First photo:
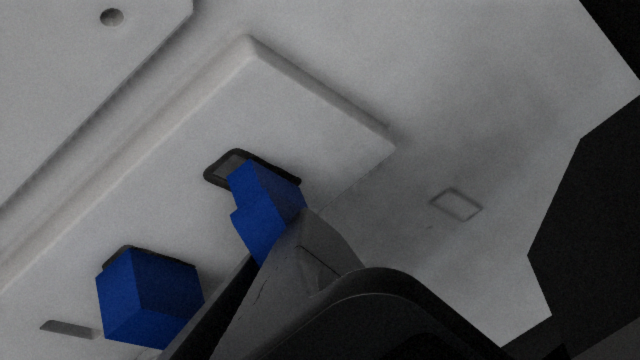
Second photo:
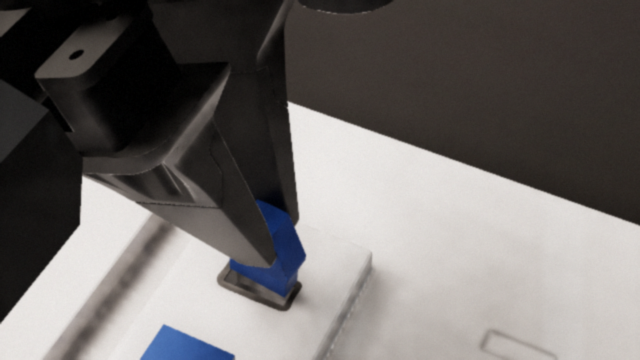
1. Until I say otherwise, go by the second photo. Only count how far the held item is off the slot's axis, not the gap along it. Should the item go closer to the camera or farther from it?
Closer
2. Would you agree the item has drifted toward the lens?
No
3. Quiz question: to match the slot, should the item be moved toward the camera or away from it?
Toward it
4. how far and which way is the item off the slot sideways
1.4 mm right
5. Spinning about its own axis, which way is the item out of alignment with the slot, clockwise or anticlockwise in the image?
It's out clockwise.
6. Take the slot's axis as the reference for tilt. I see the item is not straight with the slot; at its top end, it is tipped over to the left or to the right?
It is tipped to the right.
